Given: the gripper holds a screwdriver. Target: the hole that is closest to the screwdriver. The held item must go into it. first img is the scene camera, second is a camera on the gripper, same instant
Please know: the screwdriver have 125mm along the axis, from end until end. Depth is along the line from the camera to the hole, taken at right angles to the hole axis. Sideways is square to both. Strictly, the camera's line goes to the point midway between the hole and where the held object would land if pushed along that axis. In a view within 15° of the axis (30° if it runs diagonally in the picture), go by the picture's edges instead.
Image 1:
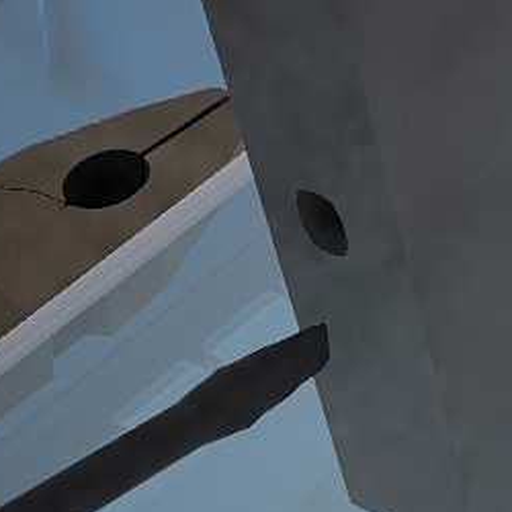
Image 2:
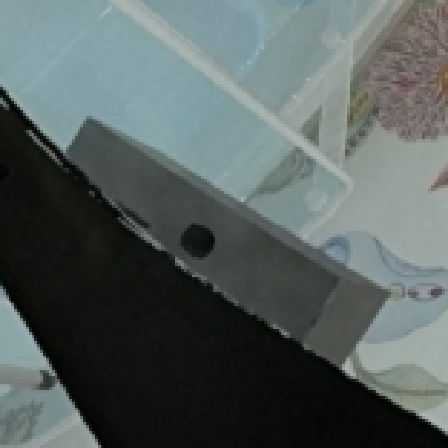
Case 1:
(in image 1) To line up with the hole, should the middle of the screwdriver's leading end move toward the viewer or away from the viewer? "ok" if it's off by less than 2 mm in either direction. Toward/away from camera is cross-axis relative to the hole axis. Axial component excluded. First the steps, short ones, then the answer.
Image 1: leading end at (326, 342), hole at (322, 223)
Image 2: leading end at (142, 221), hole at (197, 241)
Let g be the gap along the axis, d the offset away from image 1's camera, and s the offset downward in image 1
s ≈ 7.9 mm
In image 1 it looks 6.5 mm out along the axis: 0.86 g + 0.5 d - 0.01 s = 6.5
In image 2 it looks -0.2 mm across the axis (down is positive): -0.86 d + 0.51 s = -0.2
Solving: g = 4.8 mm, d = 4.9 mm
Answer: toward
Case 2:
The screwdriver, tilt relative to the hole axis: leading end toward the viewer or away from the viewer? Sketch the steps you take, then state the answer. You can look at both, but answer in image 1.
If it were straight, the screwdriver would be seen about 62° from end-on
It's seen about 56° from end-on
Its rear end leans 62 - 56 = 6° toward the viewer, so its leading end points away from the viewer
Answer: away
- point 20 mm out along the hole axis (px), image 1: (161, 360)
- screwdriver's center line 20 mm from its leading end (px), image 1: (152, 446)
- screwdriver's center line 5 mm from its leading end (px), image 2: (132, 217)
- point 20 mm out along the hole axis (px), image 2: (138, 220)
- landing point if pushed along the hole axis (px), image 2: (156, 225)
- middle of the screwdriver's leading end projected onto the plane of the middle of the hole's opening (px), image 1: (361, 310)
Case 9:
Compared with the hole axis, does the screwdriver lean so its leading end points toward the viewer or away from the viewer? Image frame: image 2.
away
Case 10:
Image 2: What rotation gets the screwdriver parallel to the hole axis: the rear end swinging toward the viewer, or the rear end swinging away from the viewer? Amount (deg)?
11 degrees away
